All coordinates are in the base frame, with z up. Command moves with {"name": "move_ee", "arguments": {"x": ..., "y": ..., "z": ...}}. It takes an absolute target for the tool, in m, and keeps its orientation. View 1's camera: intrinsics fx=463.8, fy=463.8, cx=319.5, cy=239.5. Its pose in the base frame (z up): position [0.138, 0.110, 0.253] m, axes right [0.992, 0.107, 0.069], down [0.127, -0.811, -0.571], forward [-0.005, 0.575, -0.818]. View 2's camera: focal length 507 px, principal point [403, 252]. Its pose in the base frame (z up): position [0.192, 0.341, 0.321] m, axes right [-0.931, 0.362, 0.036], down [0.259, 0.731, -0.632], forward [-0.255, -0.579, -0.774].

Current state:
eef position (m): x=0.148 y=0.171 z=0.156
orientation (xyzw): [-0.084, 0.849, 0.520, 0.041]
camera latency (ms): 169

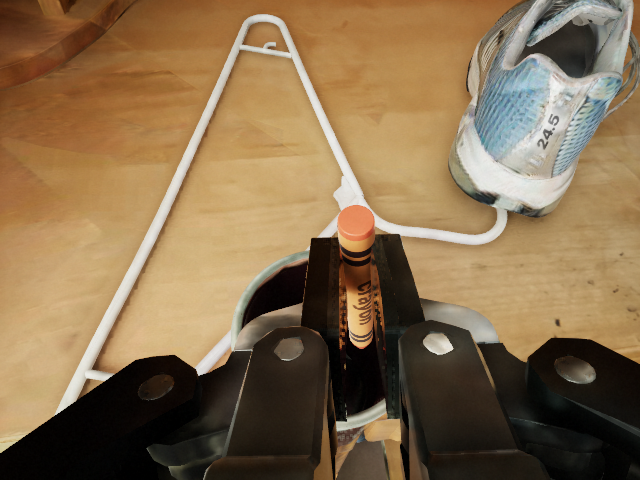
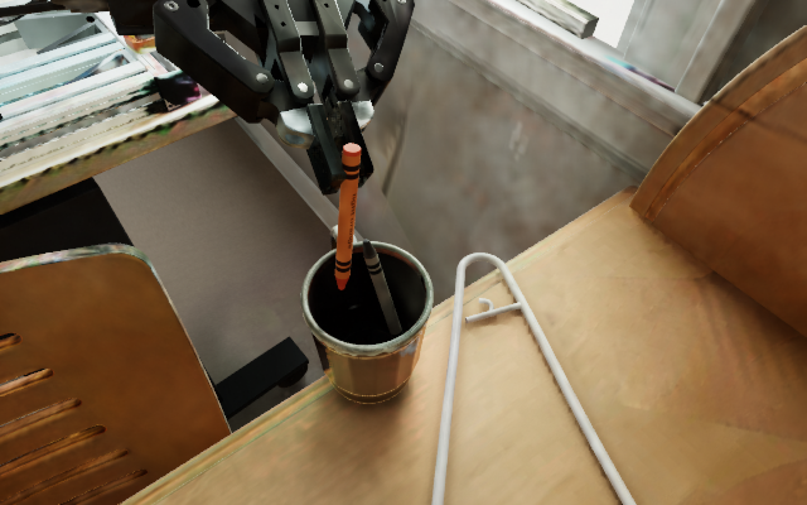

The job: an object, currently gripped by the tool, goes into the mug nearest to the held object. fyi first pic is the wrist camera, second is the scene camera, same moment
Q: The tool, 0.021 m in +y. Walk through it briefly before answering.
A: Now at x=0.148 y=0.171 z=0.156
Move by x=0.000 y=0.021 z=0.000
x: 0.148 + 0.000 = 0.148
y: 0.171 + 0.021 = 0.192
z: 0.156 + 0.000 = 0.156
So: {"name": "move_ee", "arguments": {"x": 0.148, "y": 0.192, "z": 0.156}}
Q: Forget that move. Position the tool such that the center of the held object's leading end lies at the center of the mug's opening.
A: {"name": "move_ee", "arguments": {"x": 0.135, "y": 0.177, "z": 0.155}}
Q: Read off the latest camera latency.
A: 169 ms
